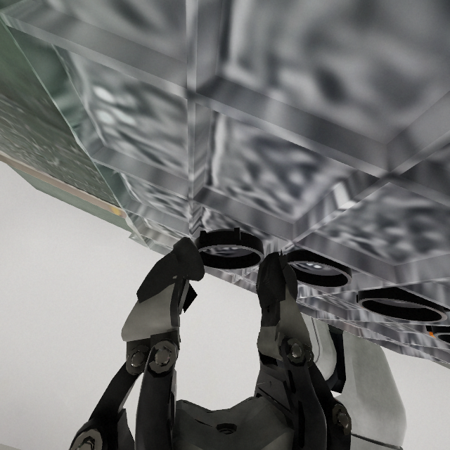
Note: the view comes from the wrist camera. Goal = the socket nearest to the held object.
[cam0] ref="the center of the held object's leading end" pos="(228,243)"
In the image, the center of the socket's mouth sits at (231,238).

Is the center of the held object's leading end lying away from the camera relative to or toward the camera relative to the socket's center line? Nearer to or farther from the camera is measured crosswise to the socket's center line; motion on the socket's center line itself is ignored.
toward

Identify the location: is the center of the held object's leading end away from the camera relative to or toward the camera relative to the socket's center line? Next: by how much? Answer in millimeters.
10.8 mm toward

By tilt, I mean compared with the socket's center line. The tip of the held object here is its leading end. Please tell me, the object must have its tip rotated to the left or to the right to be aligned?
To the right.
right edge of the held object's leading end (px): (258,245)
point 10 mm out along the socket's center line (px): (227,250)
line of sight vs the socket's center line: 64.4°
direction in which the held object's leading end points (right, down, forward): [0.02, -0.86, 0.51]
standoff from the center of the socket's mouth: 9.2 mm
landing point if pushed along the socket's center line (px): (232,232)
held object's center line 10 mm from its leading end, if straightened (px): (223,256)
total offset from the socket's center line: 10.8 mm
